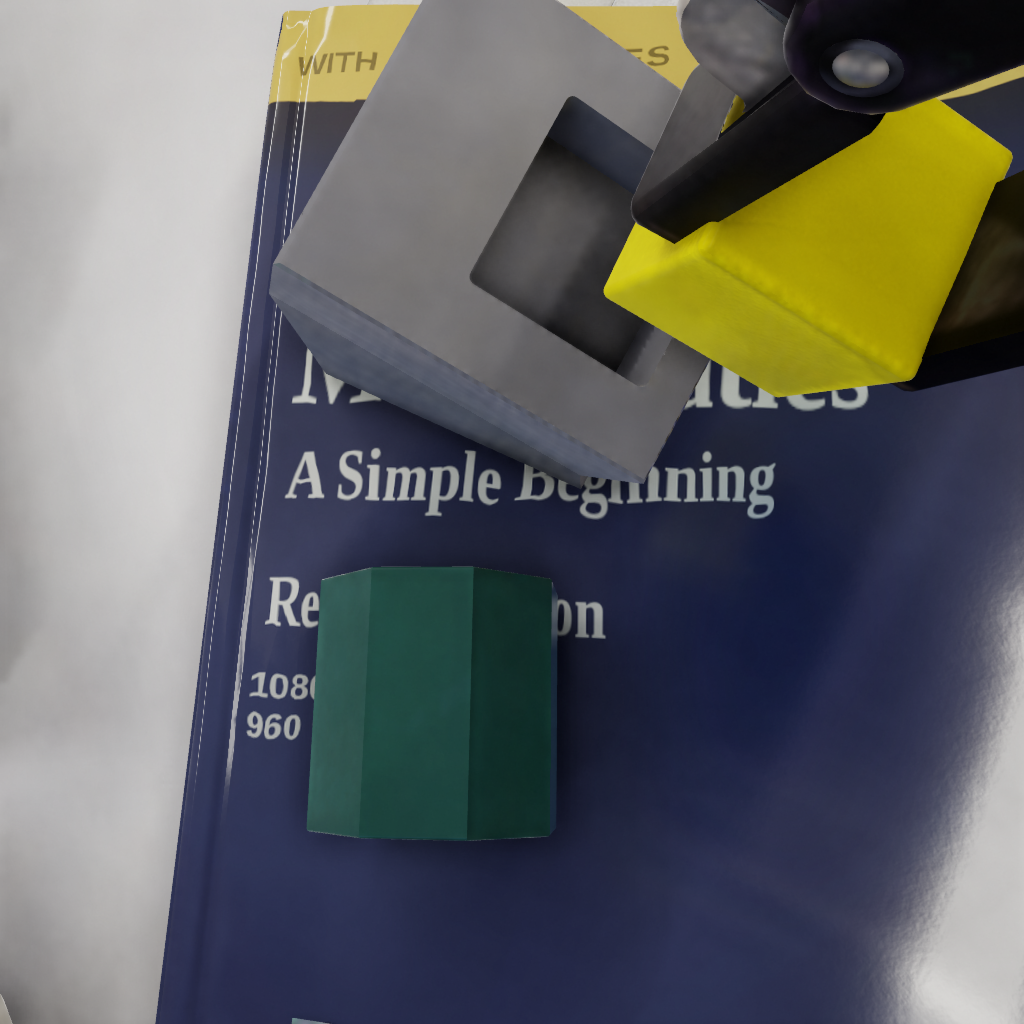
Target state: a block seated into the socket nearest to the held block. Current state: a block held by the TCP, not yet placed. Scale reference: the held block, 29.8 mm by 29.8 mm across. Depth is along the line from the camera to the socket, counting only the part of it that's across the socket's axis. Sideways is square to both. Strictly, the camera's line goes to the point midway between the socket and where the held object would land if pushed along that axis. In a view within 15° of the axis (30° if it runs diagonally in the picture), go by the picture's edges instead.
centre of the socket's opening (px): [607, 244]
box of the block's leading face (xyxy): [598, 100, 863, 400]
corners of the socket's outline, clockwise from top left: [570, 92], [740, 211], [644, 390], [466, 279]
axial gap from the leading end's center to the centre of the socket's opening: 12.7 mm
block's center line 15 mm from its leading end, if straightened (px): [791, 233]
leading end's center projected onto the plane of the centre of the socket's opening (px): [696, 267]
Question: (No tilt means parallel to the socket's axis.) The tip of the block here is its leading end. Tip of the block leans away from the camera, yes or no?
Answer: No
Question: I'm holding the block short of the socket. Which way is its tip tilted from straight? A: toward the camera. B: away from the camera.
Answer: A
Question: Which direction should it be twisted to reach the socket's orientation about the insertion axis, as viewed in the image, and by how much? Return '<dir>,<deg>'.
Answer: clockwise,2
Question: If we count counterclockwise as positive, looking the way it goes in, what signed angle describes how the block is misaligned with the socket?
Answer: 2°
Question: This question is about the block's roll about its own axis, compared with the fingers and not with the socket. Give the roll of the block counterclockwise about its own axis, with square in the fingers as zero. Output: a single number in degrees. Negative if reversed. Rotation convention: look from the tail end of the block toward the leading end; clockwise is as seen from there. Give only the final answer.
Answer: -1
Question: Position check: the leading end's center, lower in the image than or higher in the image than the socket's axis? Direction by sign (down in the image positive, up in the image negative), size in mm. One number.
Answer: 8.2
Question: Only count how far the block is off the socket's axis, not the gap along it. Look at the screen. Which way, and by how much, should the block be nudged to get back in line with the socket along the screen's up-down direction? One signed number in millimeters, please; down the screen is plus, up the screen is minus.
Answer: -8.2 mm
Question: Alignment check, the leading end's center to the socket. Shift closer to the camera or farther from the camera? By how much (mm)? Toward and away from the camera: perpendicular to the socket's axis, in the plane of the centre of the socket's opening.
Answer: 11.7 mm closer
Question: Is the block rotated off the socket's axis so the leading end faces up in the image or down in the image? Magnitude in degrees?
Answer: 1° down
